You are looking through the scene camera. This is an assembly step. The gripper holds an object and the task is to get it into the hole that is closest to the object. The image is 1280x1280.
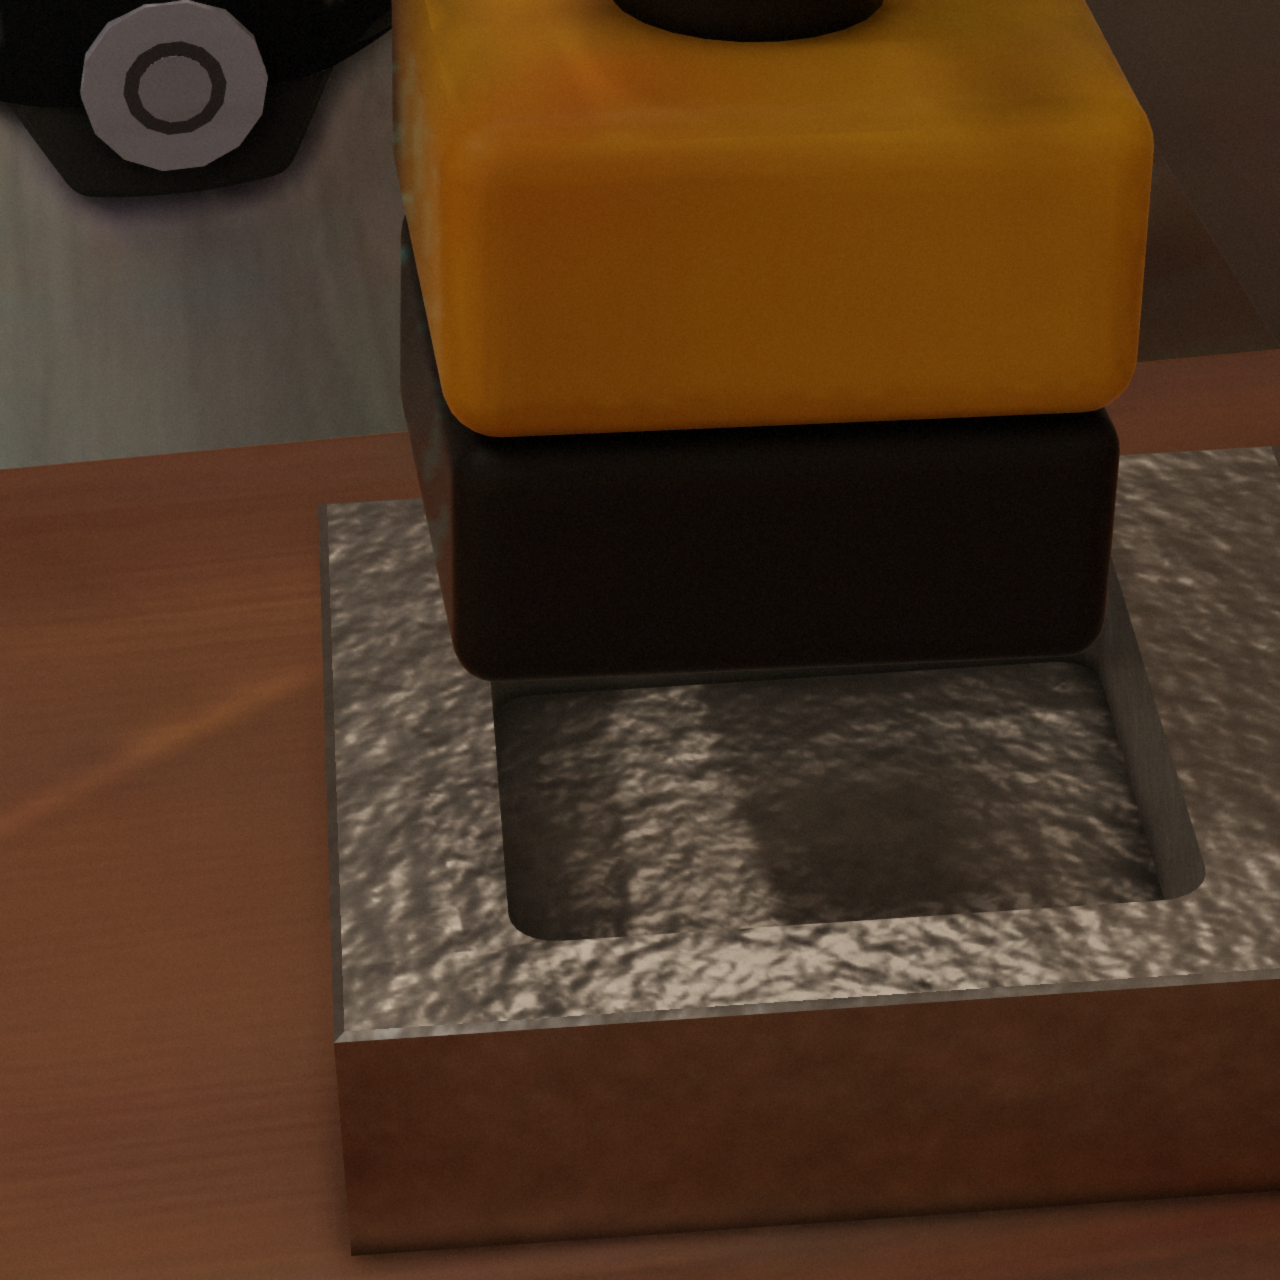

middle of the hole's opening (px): (825, 720)
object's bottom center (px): (734, 527)
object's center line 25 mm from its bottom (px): (744, 331)
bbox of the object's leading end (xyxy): [401, 385, 1104, 690]
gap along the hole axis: 0.0242 m
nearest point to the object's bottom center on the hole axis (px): (826, 547)
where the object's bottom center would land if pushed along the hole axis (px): (737, 699)
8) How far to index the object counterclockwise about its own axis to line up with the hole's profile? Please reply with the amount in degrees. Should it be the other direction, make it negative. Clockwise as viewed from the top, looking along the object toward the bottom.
-4
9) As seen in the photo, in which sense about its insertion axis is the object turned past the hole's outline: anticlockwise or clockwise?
anticlockwise
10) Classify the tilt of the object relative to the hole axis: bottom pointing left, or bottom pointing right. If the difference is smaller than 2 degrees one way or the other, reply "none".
left
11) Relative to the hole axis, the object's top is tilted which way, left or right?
right
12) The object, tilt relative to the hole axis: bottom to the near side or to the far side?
near side
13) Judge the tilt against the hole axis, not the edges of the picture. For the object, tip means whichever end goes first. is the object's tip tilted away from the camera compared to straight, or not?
no
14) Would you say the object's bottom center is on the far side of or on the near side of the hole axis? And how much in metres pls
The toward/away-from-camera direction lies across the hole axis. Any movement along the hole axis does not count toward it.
0.0043 m to the far side
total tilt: 6 degrees
